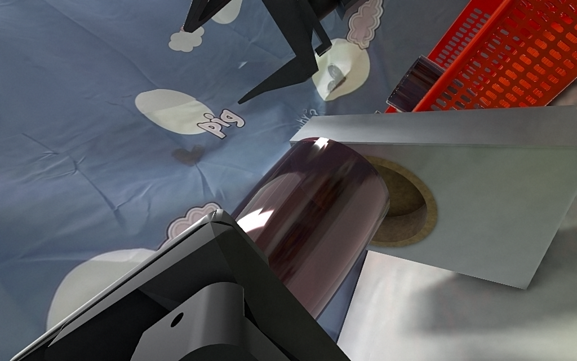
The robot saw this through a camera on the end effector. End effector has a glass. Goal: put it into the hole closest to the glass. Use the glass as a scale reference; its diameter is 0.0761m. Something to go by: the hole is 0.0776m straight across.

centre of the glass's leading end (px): (333, 184)
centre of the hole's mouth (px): (367, 206)
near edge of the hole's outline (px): (389, 168)
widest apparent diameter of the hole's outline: 112 px
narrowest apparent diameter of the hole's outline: 74 px
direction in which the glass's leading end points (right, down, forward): [0.59, -0.64, 0.49]
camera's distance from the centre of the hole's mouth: 19.0 cm
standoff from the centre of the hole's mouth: 13.2 mm
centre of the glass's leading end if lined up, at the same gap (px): (362, 218)
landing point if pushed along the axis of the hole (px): (340, 173)
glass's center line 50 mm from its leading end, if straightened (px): (300, 240)

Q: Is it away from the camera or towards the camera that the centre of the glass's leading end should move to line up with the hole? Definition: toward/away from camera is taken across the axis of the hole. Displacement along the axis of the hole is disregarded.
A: away

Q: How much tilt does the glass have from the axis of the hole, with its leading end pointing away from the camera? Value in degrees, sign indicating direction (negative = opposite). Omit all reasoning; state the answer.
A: -9

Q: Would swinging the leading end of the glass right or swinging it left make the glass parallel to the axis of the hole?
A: left

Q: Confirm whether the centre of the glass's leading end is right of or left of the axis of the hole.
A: left

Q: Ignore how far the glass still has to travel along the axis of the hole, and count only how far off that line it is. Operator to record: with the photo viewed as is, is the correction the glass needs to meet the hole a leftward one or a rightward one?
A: Rightward
